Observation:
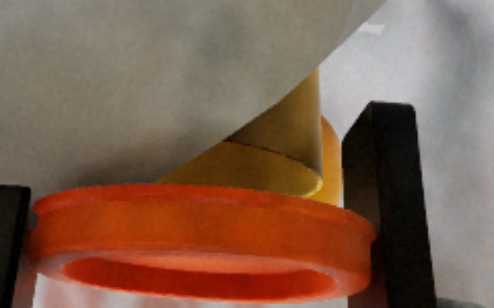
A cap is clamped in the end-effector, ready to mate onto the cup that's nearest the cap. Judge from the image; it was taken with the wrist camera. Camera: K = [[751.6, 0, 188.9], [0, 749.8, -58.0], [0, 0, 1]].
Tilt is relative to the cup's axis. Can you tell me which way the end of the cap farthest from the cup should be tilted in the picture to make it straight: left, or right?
Left

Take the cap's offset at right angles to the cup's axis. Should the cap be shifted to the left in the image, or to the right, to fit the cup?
It should be shifted to the left.

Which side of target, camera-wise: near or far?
Near.

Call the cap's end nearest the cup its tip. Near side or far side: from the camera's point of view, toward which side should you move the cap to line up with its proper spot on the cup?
Far side

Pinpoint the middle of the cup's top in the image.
[195, 174]

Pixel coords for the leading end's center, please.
[201, 225]

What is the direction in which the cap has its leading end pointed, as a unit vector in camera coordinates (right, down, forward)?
[0.04, -0.85, 0.53]

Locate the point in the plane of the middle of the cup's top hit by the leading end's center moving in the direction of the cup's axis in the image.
[208, 146]

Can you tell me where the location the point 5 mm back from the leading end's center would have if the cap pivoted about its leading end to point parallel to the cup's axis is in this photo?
[197, 260]
